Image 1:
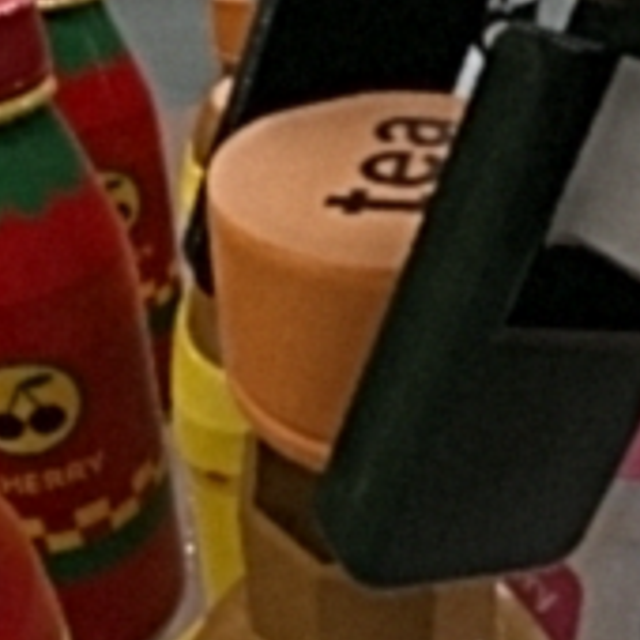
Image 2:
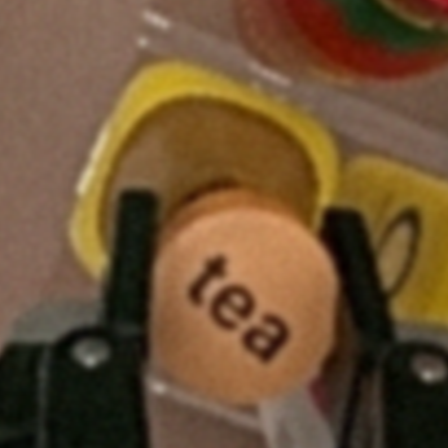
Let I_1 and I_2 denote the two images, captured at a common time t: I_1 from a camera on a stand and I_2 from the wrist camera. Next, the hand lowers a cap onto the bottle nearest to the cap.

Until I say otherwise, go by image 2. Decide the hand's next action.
Shift the cap 1.5 mm to the left and 4.1 mm toward the top of the picture. Then guide it straight on.
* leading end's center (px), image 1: (392, 360)
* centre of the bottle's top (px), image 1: (365, 468)
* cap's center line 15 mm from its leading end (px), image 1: (391, 222)
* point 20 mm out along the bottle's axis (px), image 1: (361, 295)
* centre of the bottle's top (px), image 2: (222, 242)
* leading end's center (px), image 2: (234, 276)
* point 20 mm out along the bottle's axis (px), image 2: (230, 266)
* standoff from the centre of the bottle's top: 10.3 mm
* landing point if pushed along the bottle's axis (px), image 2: (230, 264)
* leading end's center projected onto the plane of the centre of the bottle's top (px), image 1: (392, 443)
